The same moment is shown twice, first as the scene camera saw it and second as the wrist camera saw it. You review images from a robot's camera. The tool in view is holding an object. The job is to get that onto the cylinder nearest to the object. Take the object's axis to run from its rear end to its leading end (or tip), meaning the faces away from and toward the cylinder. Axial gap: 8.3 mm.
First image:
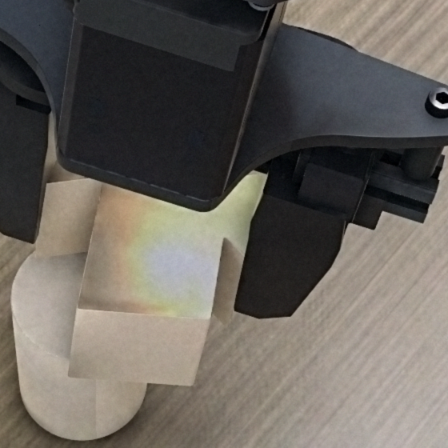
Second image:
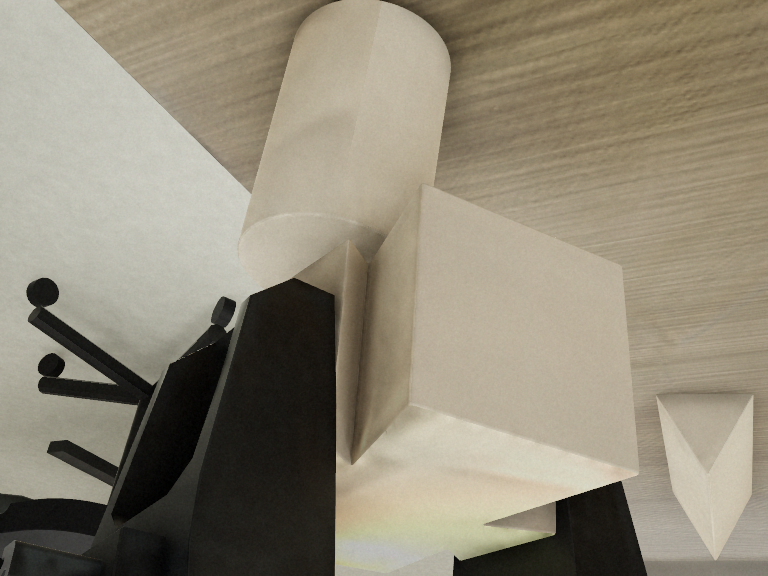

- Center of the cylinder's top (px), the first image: x=81, y=295
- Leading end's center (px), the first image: x=147, y=253
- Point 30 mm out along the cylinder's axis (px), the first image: x=79, y=228
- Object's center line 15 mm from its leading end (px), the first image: x=154, y=217
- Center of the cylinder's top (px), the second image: x=327, y=269
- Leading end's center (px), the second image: x=412, y=324
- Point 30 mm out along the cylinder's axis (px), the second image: x=290, y=445
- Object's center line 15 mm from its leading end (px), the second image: x=407, y=414
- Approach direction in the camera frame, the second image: [0.15, -0.85, 0.51]
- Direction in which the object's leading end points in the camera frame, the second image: [0.06, -0.85, 0.53]
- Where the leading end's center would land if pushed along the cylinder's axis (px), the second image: x=419, y=278
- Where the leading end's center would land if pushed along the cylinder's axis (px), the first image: x=146, y=271
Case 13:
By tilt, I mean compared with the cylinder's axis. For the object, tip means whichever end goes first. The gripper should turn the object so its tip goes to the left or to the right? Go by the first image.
So the tip goes to the right.
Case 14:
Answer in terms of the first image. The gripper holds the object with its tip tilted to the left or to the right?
The tip is tilted to the left.
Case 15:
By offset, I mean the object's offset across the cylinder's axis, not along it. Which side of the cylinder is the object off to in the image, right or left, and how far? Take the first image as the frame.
Right, 13.5 mm
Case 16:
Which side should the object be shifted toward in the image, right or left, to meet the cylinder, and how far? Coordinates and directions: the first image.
Left, 13.5 mm
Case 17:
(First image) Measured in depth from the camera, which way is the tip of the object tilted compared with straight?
Toward the camera
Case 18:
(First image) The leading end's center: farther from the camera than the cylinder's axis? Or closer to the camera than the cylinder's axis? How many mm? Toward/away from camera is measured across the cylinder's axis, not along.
5.7 mm farther
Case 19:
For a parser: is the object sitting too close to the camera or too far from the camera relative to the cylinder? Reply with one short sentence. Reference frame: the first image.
It is too far from the camera.
